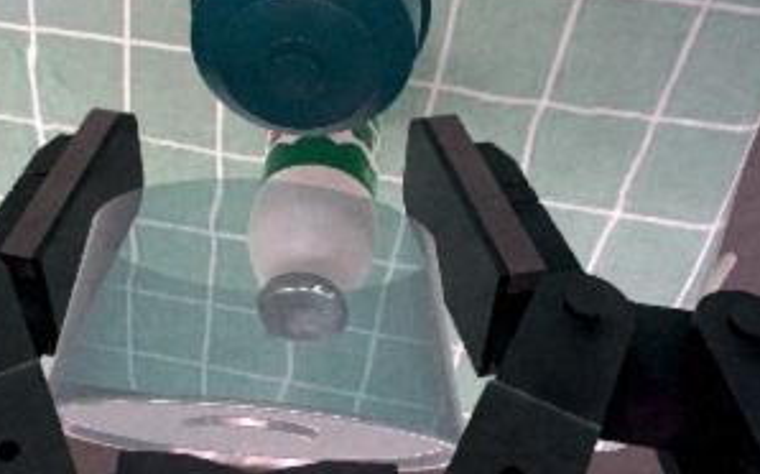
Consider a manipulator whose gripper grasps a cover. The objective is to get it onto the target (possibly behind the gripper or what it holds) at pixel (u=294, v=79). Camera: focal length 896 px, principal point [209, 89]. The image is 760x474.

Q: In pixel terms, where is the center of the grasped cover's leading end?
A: [261, 244]

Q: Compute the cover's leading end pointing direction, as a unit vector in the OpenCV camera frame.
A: [0.09, -0.88, 0.47]

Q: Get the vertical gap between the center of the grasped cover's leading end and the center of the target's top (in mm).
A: 43.0

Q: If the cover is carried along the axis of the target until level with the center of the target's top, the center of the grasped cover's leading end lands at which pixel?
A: [293, 71]

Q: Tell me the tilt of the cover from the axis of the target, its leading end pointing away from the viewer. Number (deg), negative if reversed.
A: -25

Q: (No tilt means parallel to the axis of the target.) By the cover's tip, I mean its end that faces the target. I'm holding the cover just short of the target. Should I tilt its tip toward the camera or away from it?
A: Away from the camera.

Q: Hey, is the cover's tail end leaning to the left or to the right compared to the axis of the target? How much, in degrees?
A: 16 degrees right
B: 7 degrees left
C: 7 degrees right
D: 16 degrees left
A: C
